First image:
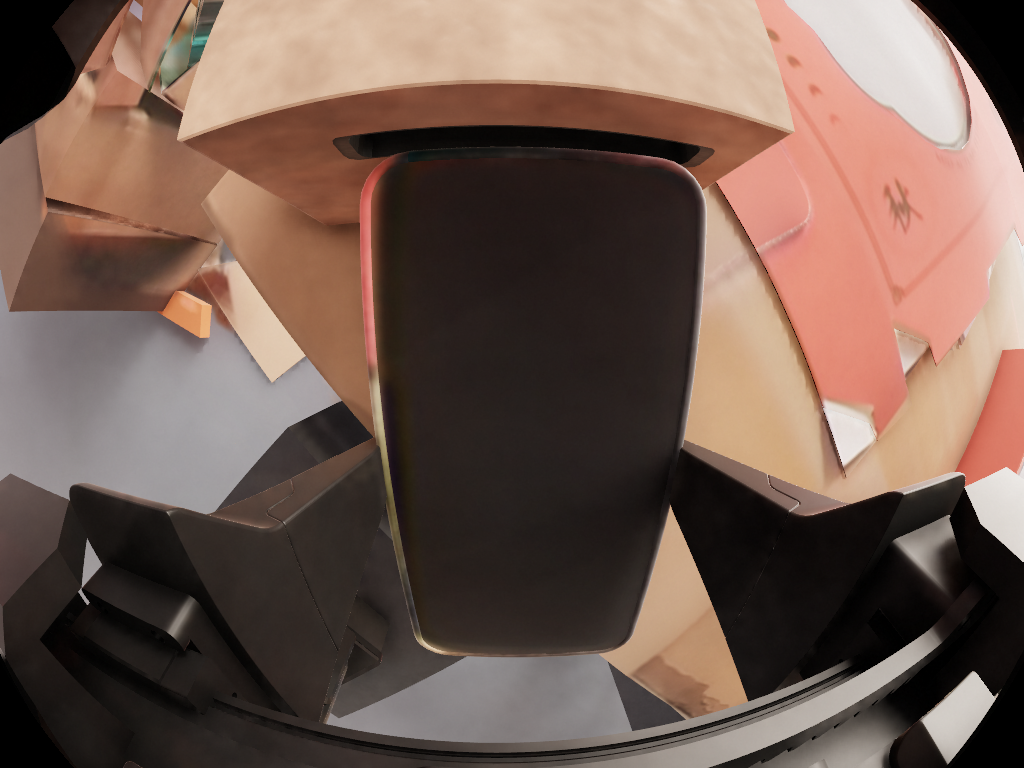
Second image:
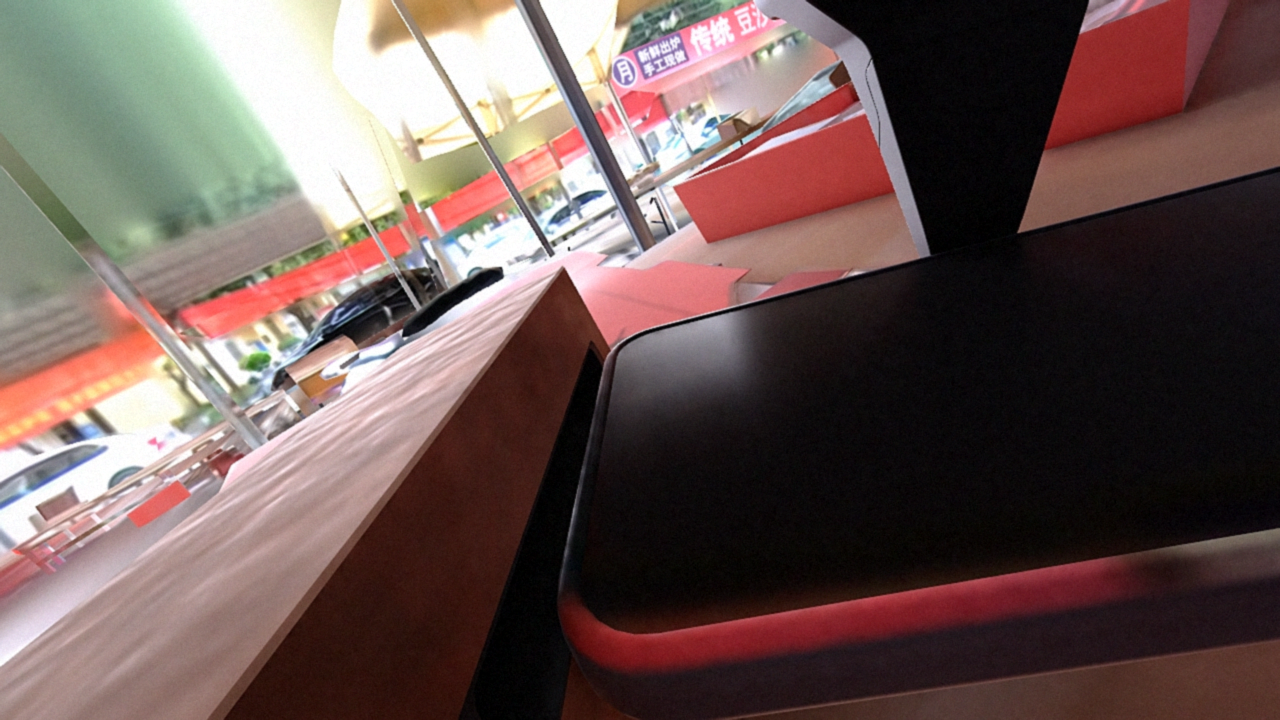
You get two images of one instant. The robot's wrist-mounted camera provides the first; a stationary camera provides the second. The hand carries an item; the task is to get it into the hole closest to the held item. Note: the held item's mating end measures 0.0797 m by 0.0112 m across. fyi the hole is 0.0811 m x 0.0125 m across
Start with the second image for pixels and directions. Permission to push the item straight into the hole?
Not yet. Tilt the item's tail end 9° up in the image and 5° toward the camera, pivoting on its leading end. Shift the item 0.8 mm down in the image and 1.7 mm toward the camera. Then slide it straight in.
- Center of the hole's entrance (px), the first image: (527, 139)
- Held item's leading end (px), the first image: (536, 150)
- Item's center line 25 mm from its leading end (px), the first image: (535, 256)
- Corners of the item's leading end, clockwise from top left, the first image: (383, 150), (684, 158), (668, 167), (396, 160)
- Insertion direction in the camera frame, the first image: [0.00, -0.99, -0.13]
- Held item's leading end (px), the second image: (594, 459)
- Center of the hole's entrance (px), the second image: (577, 472)
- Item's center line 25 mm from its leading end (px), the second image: (747, 425)
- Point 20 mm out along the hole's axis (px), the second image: (692, 425)
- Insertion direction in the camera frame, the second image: [-0.89, 0.40, 0.21]
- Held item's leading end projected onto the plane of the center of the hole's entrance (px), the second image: (579, 465)
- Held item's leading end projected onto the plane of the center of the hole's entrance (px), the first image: (536, 139)

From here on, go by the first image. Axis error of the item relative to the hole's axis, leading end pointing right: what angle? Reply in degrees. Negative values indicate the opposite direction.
1
